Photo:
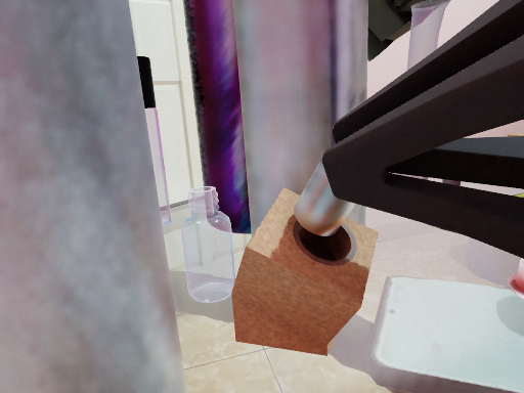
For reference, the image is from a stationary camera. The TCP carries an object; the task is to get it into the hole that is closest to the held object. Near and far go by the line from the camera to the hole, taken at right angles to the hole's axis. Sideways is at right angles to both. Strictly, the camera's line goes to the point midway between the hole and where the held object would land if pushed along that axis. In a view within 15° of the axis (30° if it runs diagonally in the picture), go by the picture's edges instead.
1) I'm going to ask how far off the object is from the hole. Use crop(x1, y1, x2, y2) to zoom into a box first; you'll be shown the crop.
crop(250, 160, 380, 290)
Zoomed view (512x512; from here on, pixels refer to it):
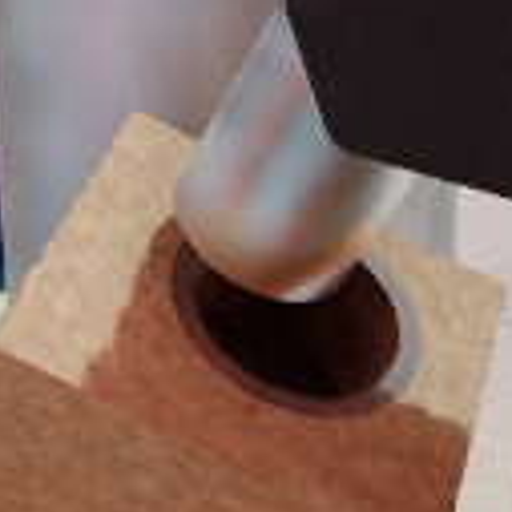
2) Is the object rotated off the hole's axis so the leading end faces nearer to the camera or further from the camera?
Nearer
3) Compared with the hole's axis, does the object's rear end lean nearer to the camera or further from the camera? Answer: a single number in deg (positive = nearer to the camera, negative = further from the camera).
-6
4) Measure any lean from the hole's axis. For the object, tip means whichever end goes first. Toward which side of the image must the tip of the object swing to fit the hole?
Right
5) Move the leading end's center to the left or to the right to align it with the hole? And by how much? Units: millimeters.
Right, 5.8 mm
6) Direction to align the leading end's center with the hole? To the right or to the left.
Right
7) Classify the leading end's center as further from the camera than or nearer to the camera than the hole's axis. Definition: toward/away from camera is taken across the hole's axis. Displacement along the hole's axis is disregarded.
Further
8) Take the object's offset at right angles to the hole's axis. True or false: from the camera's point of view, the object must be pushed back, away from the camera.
False
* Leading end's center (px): [260, 226]
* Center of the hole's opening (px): [296, 305]
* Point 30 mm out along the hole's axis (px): [442, 46]
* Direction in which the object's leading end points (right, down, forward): [-0.33, 0.70, 0.63]
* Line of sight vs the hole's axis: 44°
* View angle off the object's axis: 53°
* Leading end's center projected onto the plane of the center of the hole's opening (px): [249, 249]
